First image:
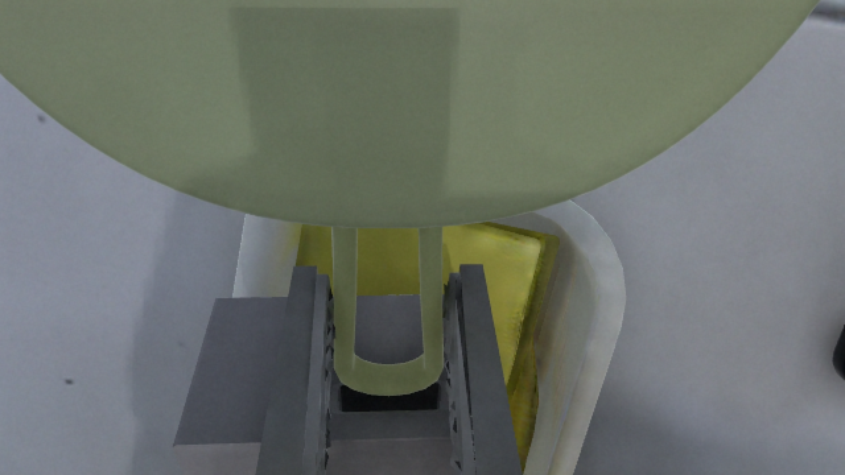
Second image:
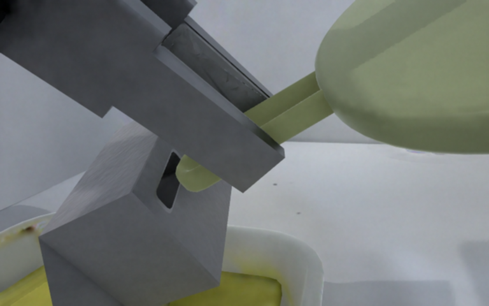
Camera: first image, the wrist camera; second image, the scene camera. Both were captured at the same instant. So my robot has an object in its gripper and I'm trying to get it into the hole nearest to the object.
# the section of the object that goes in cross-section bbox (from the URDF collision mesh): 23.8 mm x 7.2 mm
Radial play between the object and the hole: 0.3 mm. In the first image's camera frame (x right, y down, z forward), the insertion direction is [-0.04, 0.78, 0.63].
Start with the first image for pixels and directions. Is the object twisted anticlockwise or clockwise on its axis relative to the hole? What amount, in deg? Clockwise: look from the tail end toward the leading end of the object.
clockwise, 1°
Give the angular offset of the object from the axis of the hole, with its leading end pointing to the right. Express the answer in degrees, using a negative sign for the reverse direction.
1
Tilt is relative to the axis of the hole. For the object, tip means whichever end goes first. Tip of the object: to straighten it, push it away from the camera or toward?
Toward
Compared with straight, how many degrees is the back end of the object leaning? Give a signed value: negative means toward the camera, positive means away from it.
-5°
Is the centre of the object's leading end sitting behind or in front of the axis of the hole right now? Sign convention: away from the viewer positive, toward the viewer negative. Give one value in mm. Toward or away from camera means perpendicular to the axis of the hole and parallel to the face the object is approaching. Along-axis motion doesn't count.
0
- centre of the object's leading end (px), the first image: (389,385)
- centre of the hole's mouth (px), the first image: (390,396)
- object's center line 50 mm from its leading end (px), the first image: (386,225)
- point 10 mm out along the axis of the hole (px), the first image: (390,369)
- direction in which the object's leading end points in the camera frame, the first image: [-0.03, 0.72, 0.69]
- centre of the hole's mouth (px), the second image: (171,178)
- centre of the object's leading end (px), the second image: (181,174)
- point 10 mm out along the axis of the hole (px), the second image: (196,166)
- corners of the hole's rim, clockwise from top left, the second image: (172,149), (185,165), (170,211), (154,194)
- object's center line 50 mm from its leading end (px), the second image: (315,95)
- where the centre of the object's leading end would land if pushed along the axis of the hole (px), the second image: (172,178)
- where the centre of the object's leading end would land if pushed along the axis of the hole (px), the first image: (389,395)
